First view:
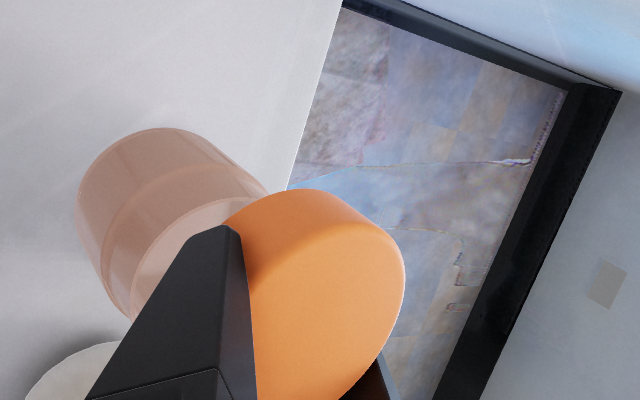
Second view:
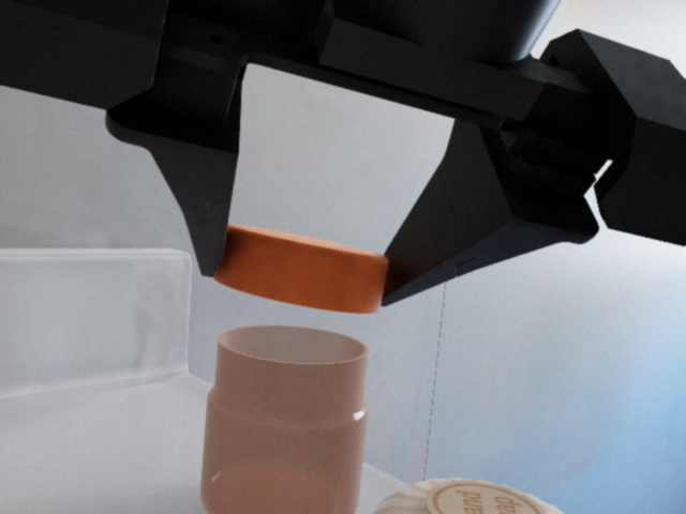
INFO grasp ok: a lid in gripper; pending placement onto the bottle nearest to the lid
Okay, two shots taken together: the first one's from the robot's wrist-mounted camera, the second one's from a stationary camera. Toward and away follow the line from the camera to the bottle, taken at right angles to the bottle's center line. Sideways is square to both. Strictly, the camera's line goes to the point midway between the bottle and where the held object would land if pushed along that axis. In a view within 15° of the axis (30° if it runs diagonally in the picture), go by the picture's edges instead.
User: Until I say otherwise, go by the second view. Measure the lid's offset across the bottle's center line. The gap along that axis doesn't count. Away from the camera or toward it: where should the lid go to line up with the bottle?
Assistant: Toward it

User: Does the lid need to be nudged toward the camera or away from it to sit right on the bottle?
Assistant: Toward it

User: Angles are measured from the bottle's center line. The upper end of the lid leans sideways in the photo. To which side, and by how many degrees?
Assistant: Right, 6°

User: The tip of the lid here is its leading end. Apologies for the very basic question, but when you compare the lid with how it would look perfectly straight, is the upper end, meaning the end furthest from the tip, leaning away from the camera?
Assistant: Yes

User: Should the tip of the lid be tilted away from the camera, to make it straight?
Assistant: Yes

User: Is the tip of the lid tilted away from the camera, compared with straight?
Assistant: No
